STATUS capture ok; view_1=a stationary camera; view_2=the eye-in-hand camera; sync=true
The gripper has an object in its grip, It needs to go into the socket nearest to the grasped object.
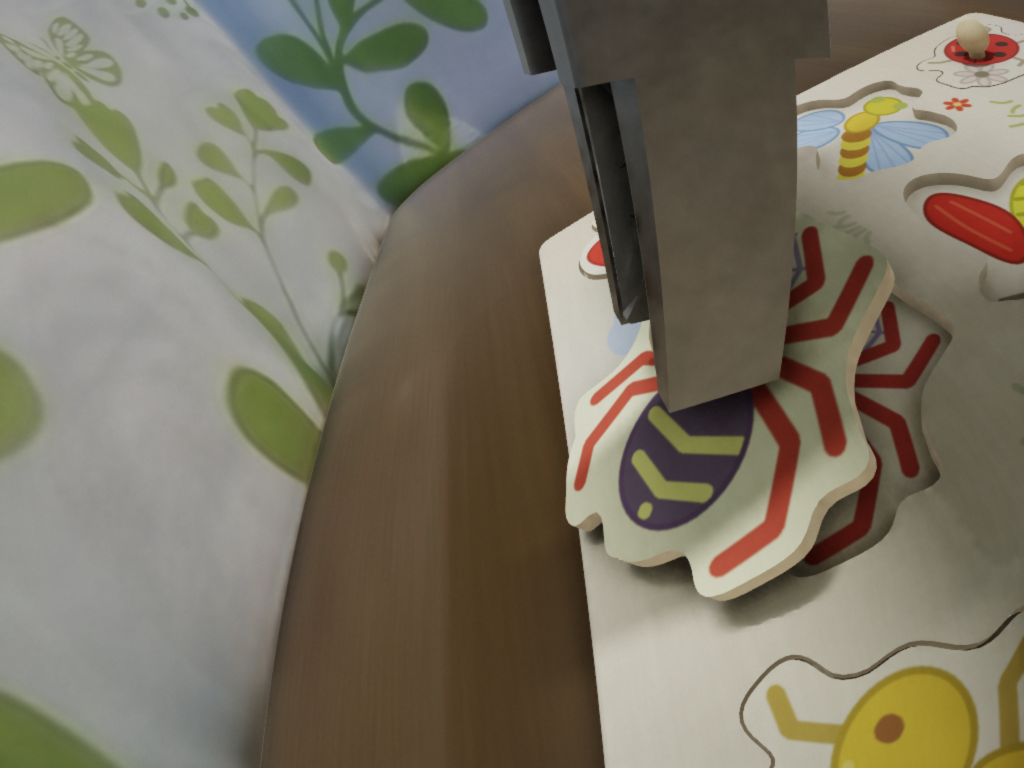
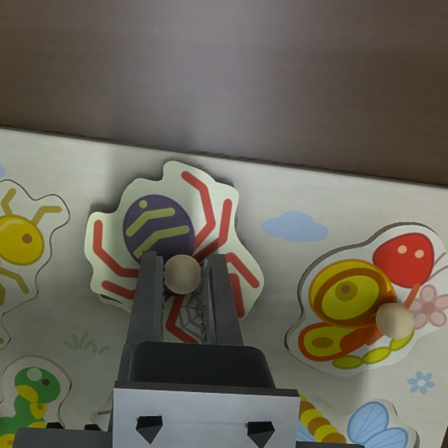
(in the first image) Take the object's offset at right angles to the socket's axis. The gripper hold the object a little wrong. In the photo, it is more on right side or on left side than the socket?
Left side
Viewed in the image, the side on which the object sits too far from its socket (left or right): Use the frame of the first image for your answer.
Left
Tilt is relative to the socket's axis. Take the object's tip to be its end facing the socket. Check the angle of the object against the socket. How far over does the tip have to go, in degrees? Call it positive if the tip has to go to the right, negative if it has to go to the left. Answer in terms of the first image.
-15.4°
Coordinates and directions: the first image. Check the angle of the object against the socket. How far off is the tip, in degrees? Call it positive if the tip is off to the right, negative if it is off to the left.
+15.4°
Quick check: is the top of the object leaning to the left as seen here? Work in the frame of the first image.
Yes.
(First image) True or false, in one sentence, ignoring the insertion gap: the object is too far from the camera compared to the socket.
False, it is not too far from the camera.
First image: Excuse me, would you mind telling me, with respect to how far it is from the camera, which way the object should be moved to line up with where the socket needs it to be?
Farther from the camera
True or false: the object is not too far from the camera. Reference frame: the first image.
True
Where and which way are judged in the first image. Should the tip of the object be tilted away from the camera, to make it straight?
No
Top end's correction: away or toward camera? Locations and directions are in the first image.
away
